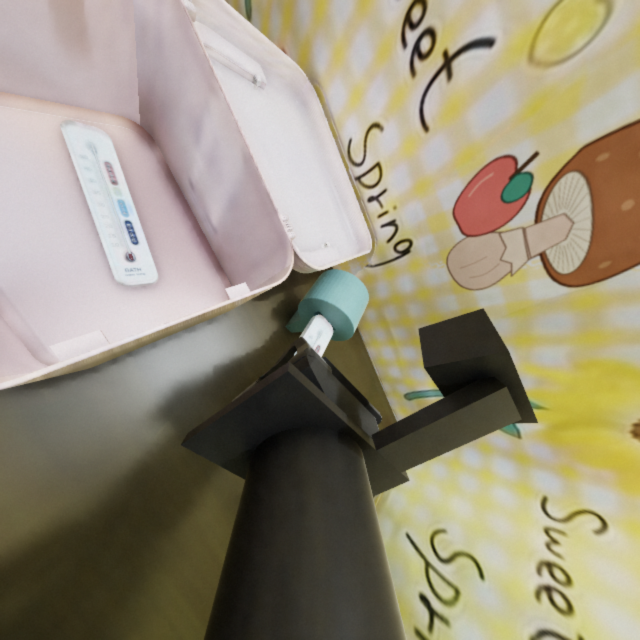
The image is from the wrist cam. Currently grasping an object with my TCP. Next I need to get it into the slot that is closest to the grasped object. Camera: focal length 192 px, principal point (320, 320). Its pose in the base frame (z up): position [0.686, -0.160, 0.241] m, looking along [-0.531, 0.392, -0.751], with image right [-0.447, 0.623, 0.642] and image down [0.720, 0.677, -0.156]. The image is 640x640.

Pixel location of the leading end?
(324, 321)

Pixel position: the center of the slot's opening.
(324, 321)

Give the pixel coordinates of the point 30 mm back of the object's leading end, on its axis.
(313, 341)

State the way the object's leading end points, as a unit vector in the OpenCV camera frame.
[0.40, -0.69, 0.60]

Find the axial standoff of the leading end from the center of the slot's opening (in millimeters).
0.8 mm

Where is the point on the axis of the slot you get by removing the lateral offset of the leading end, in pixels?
(324, 322)

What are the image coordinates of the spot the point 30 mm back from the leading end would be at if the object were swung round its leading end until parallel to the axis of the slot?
(312, 342)

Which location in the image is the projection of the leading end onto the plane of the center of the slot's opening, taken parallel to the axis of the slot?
(325, 320)

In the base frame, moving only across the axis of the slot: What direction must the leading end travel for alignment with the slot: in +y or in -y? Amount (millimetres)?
+y, 0.9 mm

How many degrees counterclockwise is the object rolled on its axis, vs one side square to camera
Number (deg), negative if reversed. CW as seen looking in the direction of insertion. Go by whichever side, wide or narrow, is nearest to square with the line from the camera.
-28

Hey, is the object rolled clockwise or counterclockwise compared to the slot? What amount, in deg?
Counterclockwise, 2°

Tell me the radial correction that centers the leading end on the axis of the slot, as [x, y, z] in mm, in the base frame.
[0.0, 0.9, -1.8]

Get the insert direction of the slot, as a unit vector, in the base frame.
[-1.00, 0.00, 0.00]
